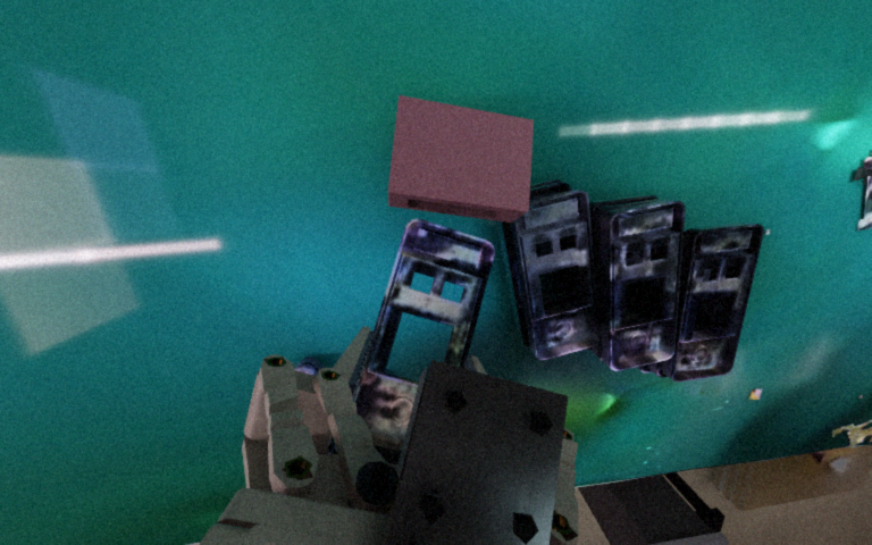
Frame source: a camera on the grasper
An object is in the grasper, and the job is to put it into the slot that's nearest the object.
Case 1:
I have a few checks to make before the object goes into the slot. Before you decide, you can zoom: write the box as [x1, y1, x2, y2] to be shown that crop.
[280, 190, 630, 540]
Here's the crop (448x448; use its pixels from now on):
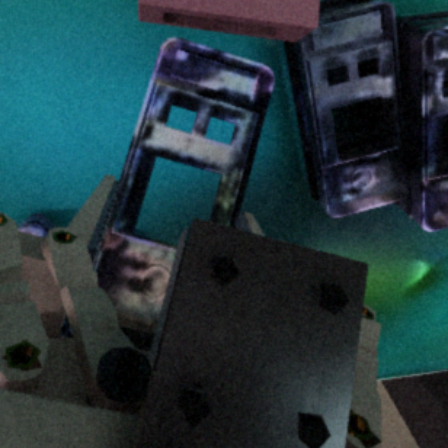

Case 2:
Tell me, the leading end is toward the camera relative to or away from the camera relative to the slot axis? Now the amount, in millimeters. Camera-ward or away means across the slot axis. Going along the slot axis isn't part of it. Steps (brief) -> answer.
Leading end at (219, 53), slot at (224, 25)
Gap along the axis ≈ 11.4 mm
Pushed straight in, it lands at (221, 31)
Its miss has a component of 6.2 px away from the camera
Scale that way ≈ 0.69 px/mm
Offset = 6.2 / 0.69 = 9.0 mm
=> Away, 9.0 mm

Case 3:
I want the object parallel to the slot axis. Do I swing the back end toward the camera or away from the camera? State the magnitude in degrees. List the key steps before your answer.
If it were straight, the object would be seen about 75° from end-on
It's seen about 75° from end-on
Its back end leans 75 - 75 = 0°
=> 0°

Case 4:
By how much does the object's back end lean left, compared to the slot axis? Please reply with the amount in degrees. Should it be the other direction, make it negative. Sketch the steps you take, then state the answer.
Leading end at (219, 53)
50 mm back along its center line: (191, 154)
If it were straight, that would be at (210, 157)
The difference has a component of 19.9 px left
At about 2.14 px/mm, that's 19.9 / 2.14 = 9.3 mm
Its back end leans asin(9.3 / 50) = 11° that way, so its leading end points right
=> 11

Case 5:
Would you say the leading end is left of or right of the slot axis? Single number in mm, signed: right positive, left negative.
-1.0
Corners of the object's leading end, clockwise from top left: (171, 34), (271, 66), (263, 71), (169, 41)
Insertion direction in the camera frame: [0.09, -0.99, 0.12]
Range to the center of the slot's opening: 17.8 cm
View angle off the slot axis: 71°
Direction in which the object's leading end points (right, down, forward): [0.27, -0.95, 0.12]
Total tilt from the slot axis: 11°
